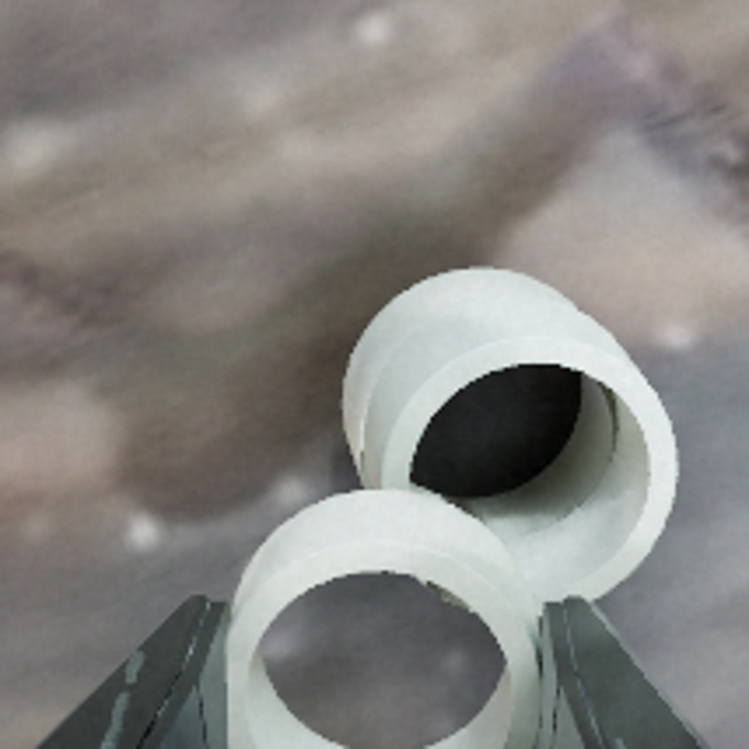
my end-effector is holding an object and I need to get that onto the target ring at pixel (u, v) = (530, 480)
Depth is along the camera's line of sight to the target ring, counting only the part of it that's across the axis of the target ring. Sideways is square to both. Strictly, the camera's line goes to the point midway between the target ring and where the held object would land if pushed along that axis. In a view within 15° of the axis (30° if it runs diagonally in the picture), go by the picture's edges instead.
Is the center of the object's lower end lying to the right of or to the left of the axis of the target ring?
Left
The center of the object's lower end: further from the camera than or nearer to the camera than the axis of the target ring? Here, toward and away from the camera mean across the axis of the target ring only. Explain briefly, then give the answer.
Leading end at x=384, y=636, target ring at x=530, y=480
Gap along the axis ≈ 3.2 mm
Pushed straight on, it lands at x=378, y=616
Its miss has a component of 68.0 px further from the camera
Scale that way ≈ 13.18 px/mm
Offset = 68.0 / 13.18 = 5.2 mm
Answer: Further
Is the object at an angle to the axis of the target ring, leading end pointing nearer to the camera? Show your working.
Leading end at x=384, y=636
10 mm back along its center line: x=379, y=696
If it were straight, that would be at x=404, y=705
The difference has a component of 16.7 px nearer to the camera
At about 14.13 px/mm, that's 16.7 / 14.13 = 1.2 mm
Its back end leans asin(1.2 / 10) = 7° that way, so its leading end points further from the camera
Answer: No
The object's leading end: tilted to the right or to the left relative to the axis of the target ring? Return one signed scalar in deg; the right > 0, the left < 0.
7
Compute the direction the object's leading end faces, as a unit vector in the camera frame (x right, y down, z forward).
[0.03, -0.16, 0.99]
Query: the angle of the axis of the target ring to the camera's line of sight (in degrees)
25°
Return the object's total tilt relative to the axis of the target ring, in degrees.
10°
